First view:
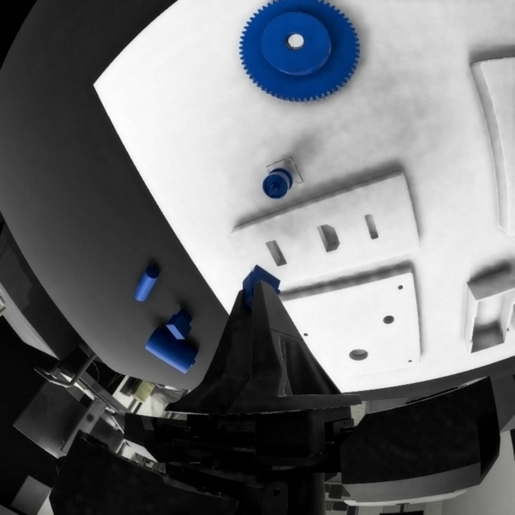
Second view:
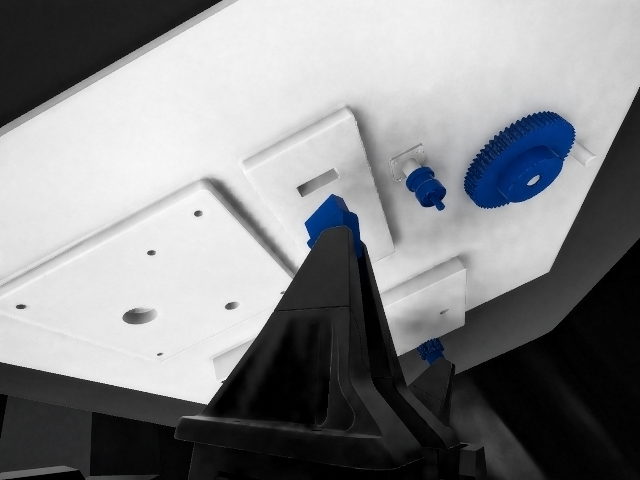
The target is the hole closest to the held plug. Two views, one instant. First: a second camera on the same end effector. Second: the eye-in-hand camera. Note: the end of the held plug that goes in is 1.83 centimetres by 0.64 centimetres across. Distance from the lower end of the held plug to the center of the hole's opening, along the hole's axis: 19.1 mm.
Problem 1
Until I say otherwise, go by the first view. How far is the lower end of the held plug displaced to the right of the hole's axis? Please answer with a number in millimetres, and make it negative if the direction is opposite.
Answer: -0.3

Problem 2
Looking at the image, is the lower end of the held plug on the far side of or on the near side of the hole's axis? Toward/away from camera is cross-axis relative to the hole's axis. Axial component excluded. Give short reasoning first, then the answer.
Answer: The first view: leading end at (265, 275), hole at (276, 253)
The second view: leading end at (323, 210), hole at (318, 182)
Let g be the gap along the axis, d the offset away from the first view's camera, and s the offset to the right in the first view
s ≈ -0.3 mm
In the first view it looks 15.1 mm out along the axis: 0.57 g + 0.82 d = 15.1
In the second view it looks 11.1 mm out along the axis: 0.72 g - 0.49 d + 0.49 s = 11.1
Solving: g = 19.1 mm, d = 5.1 mm
Answer: Far side

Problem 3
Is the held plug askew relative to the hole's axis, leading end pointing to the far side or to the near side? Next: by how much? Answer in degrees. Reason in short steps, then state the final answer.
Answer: Leading end at (265, 275)
10 mm back along its center line: (261, 285)
If it were straight, that would be at (261, 285)
The difference has a component of 0.0 px to the far side
At about 1.25 px/mm, that's 0.0 / 1.25 = 0.0 mm
Its back end leans asin(0.0 / 10) = 0° that way
Answer: 0 degrees

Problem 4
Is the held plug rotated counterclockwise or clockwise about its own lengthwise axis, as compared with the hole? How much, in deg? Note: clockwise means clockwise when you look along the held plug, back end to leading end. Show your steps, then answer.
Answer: Across its leading end, its midline runs from (253, 267) to (277, 283)
Matched to the hole, that would run from (259, 264) to (272, 286)
So it's rolled about 30° counterclockwise
Answer: 30 degrees counterclockwise
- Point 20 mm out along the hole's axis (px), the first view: (268, 270)
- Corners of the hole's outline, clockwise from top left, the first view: (265, 242), (275, 239), (287, 263), (277, 266)
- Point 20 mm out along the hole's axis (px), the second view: (334, 213)
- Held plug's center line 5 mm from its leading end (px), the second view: (327, 219)
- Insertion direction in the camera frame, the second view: [-0.33, -0.75, 0.58]
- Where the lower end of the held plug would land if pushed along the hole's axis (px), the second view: (308, 180)
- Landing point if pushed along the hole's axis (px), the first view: (273, 259)
